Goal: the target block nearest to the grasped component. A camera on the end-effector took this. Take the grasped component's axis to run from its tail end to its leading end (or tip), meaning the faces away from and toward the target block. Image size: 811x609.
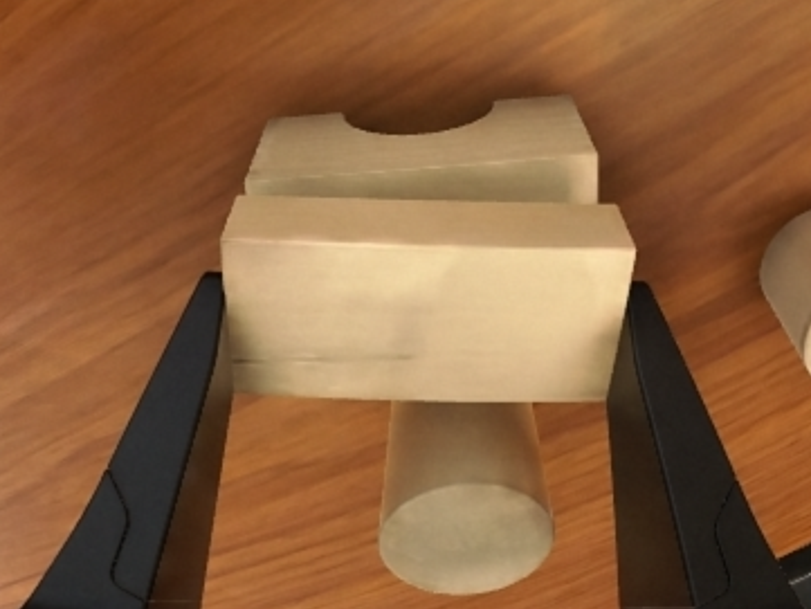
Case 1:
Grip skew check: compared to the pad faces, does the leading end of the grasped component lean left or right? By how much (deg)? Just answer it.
0°
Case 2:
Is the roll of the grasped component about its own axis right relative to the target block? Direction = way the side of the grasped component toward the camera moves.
Yes
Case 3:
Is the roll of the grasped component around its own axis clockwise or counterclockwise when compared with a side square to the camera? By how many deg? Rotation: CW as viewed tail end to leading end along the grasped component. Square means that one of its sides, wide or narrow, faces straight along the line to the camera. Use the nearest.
4° clockwise
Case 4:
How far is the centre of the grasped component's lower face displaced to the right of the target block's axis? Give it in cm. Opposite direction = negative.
-0.03
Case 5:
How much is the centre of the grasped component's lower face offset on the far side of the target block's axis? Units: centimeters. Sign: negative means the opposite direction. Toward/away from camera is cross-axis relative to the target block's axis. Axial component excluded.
-0.05
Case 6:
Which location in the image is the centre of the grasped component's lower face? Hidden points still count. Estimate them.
(424, 277)
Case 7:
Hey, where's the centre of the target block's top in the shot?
(425, 243)
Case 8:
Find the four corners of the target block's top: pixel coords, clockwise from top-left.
(240, 180), (599, 152), (596, 300), (268, 323)
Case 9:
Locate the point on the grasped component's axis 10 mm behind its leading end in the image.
(425, 313)
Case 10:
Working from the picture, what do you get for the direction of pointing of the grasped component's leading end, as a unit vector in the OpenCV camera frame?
[0.05, -0.41, 0.91]
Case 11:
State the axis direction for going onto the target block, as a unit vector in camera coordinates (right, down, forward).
[0.06, -0.41, 0.91]
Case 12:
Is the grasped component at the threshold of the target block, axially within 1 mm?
No
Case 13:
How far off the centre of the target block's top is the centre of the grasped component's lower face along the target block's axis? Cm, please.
1.18 cm
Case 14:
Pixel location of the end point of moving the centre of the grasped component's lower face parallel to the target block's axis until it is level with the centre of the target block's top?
(423, 241)
